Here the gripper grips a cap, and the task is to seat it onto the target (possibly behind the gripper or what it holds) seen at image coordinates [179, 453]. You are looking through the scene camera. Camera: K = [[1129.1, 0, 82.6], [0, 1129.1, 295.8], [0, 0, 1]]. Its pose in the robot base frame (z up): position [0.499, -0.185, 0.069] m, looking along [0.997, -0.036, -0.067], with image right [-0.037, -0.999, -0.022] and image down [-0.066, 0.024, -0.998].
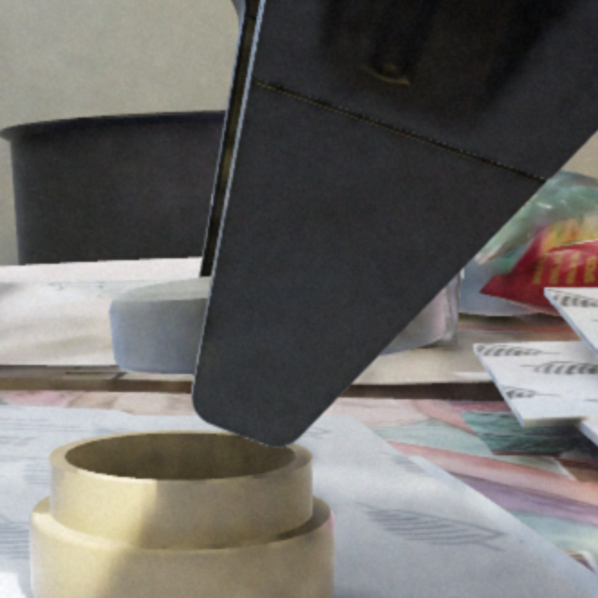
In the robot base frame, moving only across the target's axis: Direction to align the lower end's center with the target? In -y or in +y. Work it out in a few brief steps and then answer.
Move right ≈ -12.2 mm, along [-0.16, -0.99, 0.00]
Move away from the camera ≈ 6.2 mm, along [0.99, -0.16, 0.00]
y: -12.2 × -0.99 + 6.2 × -0.16 = 11.1 mm
So: +y
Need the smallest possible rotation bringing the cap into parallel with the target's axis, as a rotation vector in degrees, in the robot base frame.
[5, -1, 0]
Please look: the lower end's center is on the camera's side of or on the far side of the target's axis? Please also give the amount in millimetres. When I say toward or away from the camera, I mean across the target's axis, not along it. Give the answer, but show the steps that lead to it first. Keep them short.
Lower end at (276, 347), target at (179, 453)
Gap along the axis ≈ 14.4 mm
Pushed straight on, it lands at (277, 464)
Its miss has a component of 10.4 px towards the camera
Scale that way ≈ 1.69 px/mm
Offset = 10.4 / 1.69 = 6.2 mm
So: camera's side, 6.2 mm
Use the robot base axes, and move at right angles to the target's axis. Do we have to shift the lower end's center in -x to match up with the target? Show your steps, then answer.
Move right ≈ -12.2 mm, along [-0.16, -0.99, 0.00]
Move away from the camera ≈ 6.2 mm, along [0.99, -0.16, 0.00]
x: -12.2 × -0.16 + 6.2 × 0.99 = 8.1 mm
So: no
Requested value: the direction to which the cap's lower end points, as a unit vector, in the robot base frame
[-0.01, -0.09, -1.00]
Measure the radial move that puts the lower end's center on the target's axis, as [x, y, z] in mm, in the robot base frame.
[8.1, 11.0, 0.0]
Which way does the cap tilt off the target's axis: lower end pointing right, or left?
right
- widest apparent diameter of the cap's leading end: 332 px
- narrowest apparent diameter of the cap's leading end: 39 px
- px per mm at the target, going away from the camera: 1.6
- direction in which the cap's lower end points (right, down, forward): [0.11, 0.99, 0.05]
